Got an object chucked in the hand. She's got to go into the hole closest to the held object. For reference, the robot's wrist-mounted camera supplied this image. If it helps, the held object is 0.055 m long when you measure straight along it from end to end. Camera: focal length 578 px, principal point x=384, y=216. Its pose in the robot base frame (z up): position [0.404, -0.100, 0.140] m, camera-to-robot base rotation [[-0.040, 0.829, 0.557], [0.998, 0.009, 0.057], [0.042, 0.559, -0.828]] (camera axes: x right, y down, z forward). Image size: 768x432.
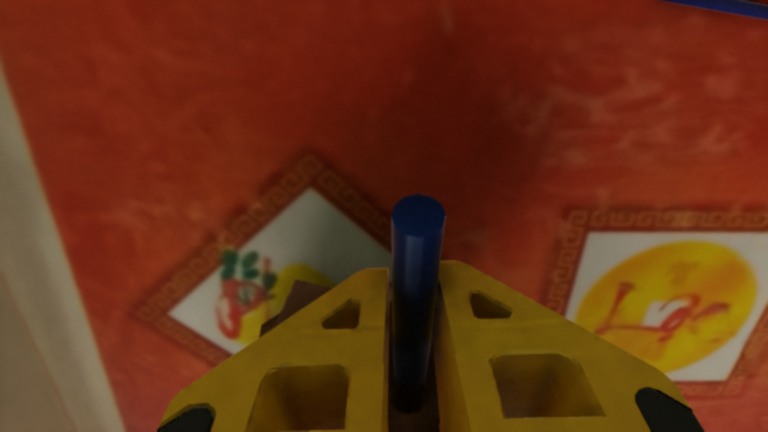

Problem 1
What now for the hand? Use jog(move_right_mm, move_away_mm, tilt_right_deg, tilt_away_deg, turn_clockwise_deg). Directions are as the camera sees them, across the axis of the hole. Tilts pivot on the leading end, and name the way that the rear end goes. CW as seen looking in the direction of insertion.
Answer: jog(0.4, -3.6, 3, 7, 0)

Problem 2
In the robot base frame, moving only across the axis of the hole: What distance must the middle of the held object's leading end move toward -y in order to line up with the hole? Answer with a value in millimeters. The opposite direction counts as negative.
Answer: 0.4

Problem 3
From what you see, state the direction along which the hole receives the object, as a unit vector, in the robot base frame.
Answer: [0.97, 0.00, -0.23]

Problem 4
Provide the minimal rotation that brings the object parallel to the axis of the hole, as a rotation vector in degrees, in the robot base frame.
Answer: [-1, -6, -4]

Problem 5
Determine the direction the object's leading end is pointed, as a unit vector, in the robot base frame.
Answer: [0.94, 0.07, -0.33]

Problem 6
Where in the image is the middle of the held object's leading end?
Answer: x=410, y=374

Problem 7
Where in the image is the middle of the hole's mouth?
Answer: x=408, y=395

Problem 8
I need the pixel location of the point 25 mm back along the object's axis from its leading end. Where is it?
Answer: x=413, y=318

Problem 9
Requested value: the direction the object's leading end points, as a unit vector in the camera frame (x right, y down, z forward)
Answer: [0.02, 0.59, 0.80]

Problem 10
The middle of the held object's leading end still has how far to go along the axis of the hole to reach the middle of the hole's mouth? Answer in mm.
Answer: 2.2 mm

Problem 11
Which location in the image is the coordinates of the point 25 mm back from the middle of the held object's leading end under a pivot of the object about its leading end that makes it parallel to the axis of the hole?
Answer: x=422, y=305

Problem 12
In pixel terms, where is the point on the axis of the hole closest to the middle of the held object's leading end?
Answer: x=409, y=390

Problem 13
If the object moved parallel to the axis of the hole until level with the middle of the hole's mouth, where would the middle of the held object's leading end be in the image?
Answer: x=409, y=379

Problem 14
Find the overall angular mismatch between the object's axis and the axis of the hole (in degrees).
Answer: 7
